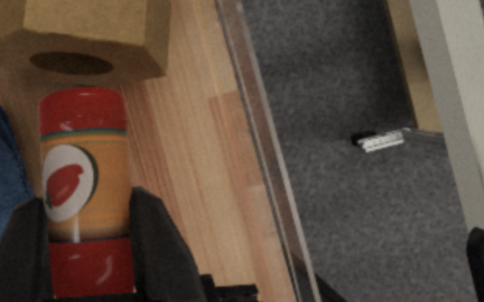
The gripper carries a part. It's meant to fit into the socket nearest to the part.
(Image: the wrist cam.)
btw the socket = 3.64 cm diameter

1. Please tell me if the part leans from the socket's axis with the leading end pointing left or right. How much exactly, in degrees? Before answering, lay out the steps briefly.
Leading end at (81, 95)
50 mm back along its center line: (90, 227)
If it were straight, that would be at (68, 226)
The difference has a component of 21.1 px right
At about 2.7 px/mm, that's 21.1 / 2.7 = 7.8 mm
Its rear end leans asin(7.8 / 50) = 9° that way, so its leading end points left
Answer: Left, 9 degrees

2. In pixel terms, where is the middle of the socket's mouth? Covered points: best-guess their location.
(71, 64)

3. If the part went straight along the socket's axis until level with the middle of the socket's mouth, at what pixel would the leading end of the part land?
(85, 54)
